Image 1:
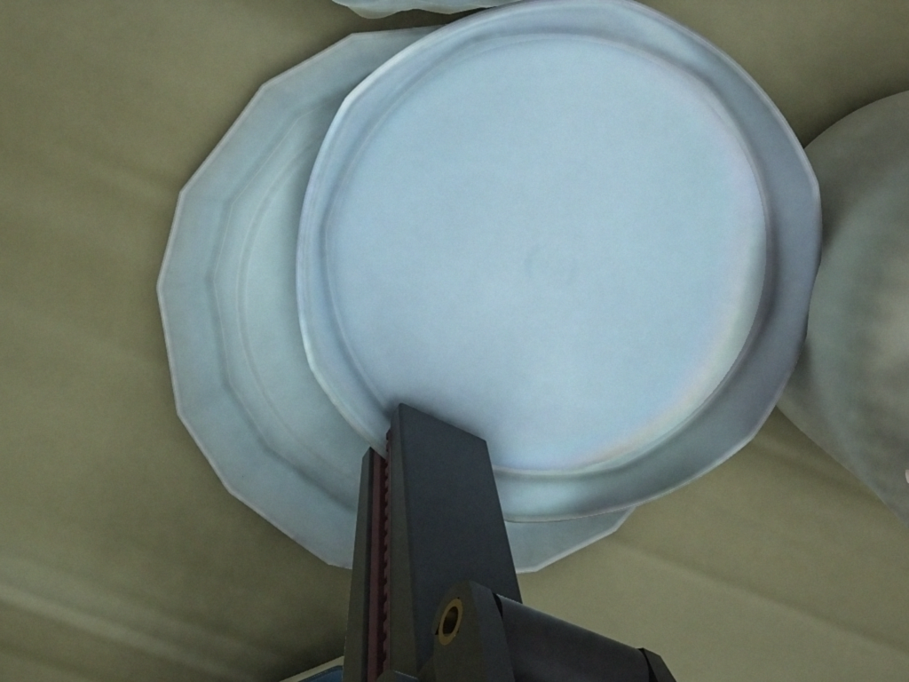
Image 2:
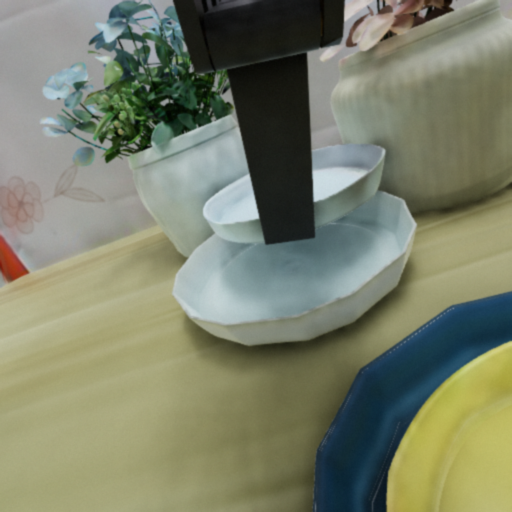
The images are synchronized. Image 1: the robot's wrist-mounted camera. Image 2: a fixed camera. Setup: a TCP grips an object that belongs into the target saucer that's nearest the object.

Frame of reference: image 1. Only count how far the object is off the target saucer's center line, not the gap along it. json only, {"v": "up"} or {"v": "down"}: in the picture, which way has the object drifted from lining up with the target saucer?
{"v": "up"}
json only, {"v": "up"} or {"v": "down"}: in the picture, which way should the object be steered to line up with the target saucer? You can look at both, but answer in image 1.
{"v": "down"}
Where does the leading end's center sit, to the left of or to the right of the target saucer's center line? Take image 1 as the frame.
right
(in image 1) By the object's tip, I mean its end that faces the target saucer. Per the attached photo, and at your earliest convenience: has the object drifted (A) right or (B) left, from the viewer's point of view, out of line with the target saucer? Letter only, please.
A
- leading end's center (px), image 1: (549, 265)
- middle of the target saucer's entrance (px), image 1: (450, 323)
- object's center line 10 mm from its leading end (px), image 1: (556, 272)
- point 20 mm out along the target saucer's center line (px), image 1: (453, 341)
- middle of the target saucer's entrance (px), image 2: (282, 239)
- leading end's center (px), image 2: (293, 202)
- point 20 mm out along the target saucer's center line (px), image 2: (271, 208)
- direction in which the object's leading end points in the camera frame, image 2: [0.34, 0.82, 0.45]
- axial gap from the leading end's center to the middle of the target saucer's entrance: 11.1 mm
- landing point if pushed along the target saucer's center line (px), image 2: (298, 218)
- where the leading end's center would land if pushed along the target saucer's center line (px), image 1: (543, 259)
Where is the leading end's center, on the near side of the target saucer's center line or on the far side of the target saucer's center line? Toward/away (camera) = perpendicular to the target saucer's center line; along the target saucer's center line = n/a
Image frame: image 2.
far side
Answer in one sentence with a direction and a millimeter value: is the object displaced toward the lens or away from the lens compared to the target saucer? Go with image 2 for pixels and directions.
It is displaced 23.2 mm away from the lens.
